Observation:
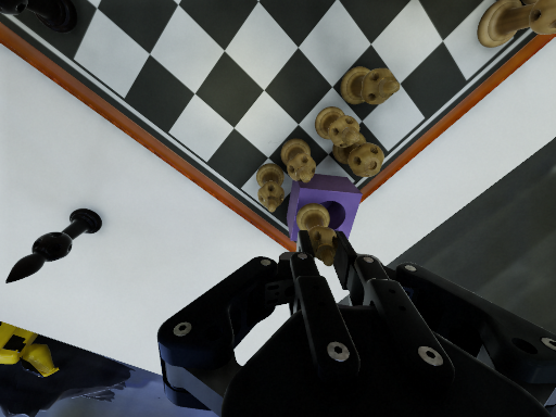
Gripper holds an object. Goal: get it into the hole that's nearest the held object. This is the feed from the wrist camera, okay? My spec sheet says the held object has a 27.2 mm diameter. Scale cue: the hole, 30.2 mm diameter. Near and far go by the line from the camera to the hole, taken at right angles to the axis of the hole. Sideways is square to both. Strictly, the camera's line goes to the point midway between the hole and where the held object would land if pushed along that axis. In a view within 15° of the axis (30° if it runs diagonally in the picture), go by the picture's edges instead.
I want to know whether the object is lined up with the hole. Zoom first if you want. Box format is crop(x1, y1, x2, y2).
crop(240, 190, 370, 320)
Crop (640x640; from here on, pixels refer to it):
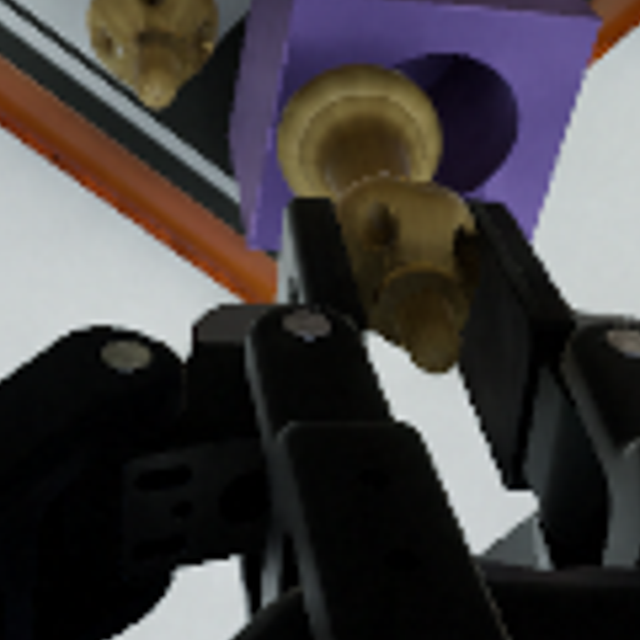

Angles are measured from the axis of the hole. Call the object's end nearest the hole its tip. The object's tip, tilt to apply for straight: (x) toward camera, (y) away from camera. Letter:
x

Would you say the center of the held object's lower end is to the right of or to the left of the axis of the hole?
left

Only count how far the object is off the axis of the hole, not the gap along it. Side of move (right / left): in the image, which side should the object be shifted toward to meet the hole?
Right

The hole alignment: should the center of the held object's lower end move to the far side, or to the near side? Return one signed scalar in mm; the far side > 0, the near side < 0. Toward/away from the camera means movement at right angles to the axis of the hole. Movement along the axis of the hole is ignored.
8.4
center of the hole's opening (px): [433, 131]
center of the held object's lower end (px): [355, 136]
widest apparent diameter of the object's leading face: 160 px
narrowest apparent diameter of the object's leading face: 146 px
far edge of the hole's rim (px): [460, 196]
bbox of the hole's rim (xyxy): [348, 53, 519, 204]
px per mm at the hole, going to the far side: 4.8
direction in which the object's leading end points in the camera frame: [0.00, -0.34, 0.94]
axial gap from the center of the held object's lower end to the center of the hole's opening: 5.5 mm
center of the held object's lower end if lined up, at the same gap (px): [441, 146]
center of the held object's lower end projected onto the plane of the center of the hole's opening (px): [350, 120]
